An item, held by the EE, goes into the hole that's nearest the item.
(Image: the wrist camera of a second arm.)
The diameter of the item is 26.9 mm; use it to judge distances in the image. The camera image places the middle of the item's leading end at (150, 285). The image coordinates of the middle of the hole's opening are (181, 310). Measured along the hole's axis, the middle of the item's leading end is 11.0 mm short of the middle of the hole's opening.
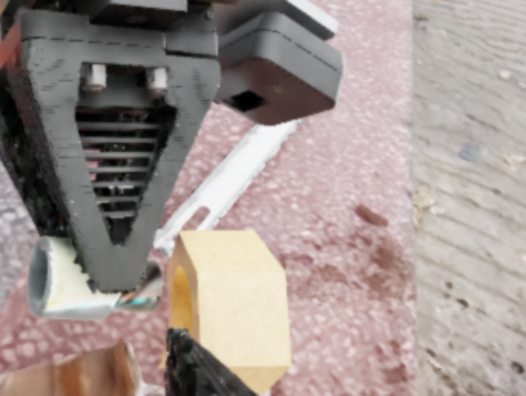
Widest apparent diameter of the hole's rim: 91 px
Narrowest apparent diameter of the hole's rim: 20 px
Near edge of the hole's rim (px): (192, 311)
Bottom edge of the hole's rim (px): (184, 356)
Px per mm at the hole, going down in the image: 2.9
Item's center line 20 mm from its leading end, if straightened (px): (95, 285)
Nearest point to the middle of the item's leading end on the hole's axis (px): (151, 310)
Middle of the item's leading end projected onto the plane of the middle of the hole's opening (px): (180, 285)
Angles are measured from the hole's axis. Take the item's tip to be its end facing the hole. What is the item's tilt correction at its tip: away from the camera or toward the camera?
The tip needs 20° toward the camera.
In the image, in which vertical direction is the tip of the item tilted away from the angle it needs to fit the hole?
Down
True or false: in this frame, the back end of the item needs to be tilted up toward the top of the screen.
False
